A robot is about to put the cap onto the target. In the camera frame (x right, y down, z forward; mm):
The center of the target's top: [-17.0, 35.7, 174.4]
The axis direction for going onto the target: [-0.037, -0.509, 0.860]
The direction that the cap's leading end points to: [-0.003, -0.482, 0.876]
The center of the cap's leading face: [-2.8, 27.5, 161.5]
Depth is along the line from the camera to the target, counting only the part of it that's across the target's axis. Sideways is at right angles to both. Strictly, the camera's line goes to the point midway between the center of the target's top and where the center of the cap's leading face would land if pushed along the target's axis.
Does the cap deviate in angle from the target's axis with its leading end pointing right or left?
right
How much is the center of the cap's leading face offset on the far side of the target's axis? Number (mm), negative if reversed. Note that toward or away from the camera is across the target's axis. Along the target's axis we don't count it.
-14.3
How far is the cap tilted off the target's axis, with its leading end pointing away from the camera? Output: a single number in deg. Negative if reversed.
2
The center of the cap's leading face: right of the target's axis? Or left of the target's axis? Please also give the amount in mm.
13.3 mm right
